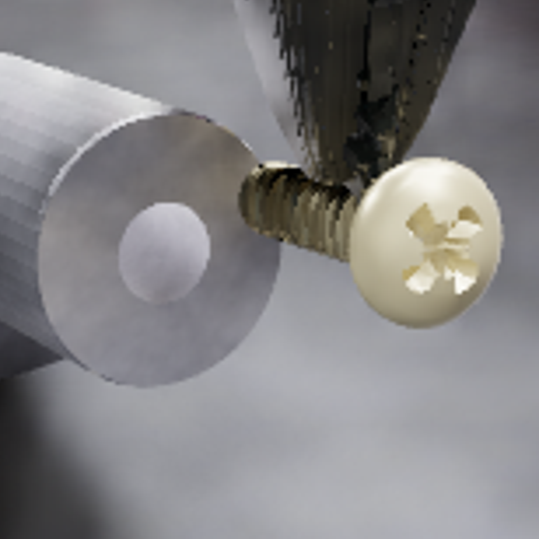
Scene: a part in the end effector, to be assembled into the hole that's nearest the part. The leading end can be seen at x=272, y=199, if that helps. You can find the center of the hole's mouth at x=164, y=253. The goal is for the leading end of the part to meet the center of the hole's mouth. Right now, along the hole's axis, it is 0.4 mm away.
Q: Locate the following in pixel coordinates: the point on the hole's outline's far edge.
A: x=205, y=269
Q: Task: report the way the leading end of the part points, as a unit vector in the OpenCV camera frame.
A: [-0.49, -0.28, 0.83]
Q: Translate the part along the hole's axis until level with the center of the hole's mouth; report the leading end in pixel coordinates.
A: x=269, y=198
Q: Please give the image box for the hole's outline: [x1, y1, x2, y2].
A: [119, 203, 208, 303]
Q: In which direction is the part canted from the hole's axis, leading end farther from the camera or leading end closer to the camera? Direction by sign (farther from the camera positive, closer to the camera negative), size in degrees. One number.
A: +6
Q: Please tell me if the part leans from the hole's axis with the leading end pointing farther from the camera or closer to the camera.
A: farther
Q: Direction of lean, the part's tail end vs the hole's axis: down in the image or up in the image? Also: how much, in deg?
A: up, 2 deg
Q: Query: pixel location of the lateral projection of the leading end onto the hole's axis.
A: x=167, y=254
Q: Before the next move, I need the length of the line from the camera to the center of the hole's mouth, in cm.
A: 15.6 cm
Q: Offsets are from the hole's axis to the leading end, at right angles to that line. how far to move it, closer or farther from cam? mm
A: closer, 7 mm
